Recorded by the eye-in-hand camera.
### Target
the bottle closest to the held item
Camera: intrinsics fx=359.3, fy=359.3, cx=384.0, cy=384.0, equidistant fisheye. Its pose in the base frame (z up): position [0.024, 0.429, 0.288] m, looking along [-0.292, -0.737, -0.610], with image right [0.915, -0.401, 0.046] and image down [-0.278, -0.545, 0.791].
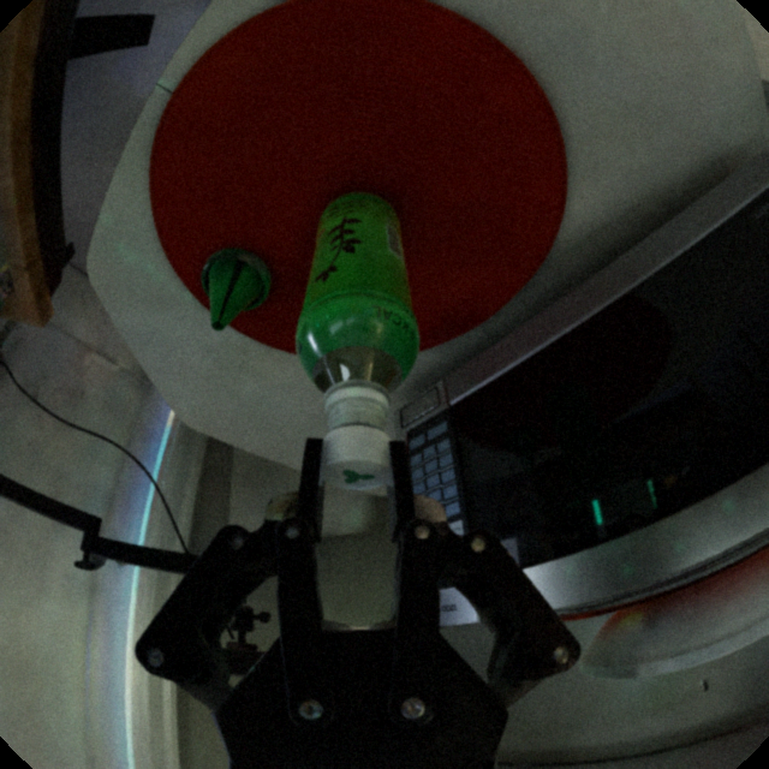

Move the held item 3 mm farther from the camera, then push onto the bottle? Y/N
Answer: No. Tilt the held item's tail end 2° farther from the camera, pivoting on its leading end. Then make that move, and guide it straight on.
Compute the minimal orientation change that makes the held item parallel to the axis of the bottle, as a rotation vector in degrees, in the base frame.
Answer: [2, 0, 0]
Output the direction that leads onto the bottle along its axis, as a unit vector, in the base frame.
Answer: [0.00, 0.00, -1.00]
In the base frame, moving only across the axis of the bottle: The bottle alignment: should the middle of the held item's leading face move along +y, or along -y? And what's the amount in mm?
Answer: -y, 3 mm
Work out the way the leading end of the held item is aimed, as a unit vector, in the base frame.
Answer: [-0.01, -0.04, -1.00]
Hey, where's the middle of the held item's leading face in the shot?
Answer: (357, 443)
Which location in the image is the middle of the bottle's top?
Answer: (357, 435)
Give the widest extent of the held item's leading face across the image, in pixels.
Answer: 69 px
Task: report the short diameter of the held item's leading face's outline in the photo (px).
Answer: 35 px
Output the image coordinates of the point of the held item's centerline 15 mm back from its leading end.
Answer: (356, 474)
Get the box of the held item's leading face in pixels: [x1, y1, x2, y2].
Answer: [322, 424, 391, 459]
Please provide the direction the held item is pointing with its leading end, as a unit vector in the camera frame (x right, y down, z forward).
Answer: [-0.04, -0.77, 0.64]
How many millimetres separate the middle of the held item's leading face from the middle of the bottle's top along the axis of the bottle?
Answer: 6 mm
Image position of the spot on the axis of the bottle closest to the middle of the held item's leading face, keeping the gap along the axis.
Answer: (357, 446)
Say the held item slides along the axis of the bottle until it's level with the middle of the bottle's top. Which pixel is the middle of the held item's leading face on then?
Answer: (356, 432)
